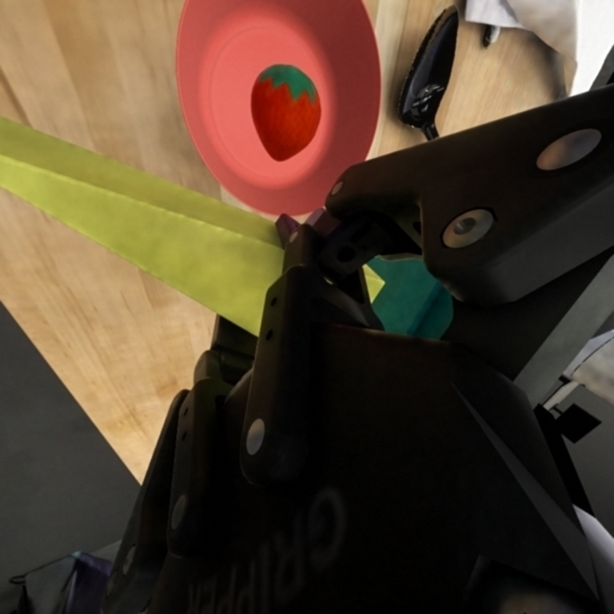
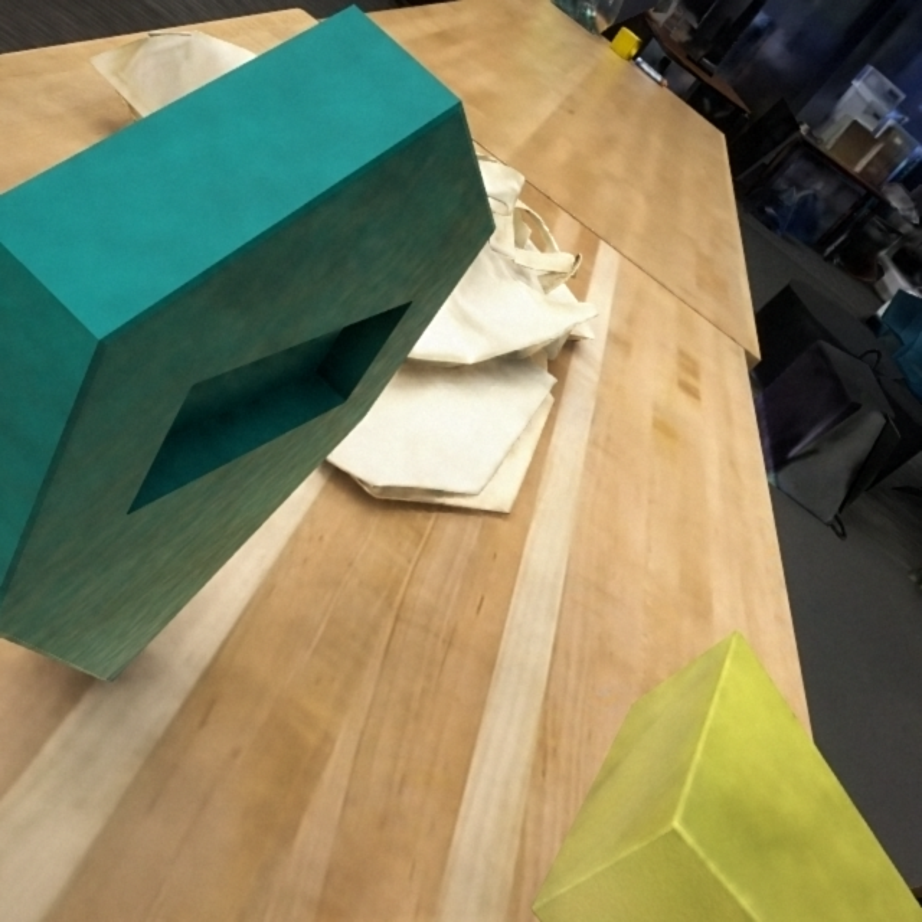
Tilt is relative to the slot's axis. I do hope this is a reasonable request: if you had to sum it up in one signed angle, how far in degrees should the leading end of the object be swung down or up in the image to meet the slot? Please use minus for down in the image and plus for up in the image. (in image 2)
-4°

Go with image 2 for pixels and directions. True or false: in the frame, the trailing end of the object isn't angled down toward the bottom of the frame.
False
